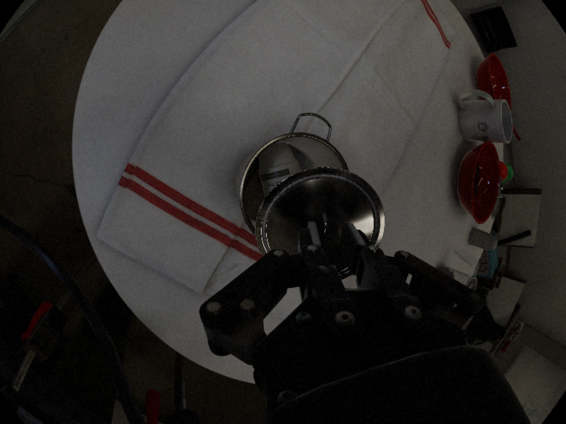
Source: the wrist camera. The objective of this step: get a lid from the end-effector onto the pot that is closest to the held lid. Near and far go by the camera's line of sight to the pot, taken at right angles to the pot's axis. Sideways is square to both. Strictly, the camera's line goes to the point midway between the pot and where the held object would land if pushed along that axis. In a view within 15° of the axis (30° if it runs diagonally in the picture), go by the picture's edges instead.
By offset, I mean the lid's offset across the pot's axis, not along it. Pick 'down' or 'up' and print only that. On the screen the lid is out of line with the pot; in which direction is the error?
down
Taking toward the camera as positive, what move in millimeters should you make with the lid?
21.7 mm
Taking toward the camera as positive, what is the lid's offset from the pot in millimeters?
-21.7 mm
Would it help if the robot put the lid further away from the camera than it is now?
No
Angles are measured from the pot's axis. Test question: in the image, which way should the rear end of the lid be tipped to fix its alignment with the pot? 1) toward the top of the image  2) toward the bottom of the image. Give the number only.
1
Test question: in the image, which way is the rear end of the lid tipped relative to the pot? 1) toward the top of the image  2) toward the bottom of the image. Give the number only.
2
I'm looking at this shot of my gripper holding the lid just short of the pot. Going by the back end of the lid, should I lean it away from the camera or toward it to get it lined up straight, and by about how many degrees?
Away from the camera, 13°
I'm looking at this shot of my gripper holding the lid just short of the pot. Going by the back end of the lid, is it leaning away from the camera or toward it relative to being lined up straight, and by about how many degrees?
Toward the camera, 13°
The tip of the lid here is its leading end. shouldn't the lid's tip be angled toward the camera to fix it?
yes
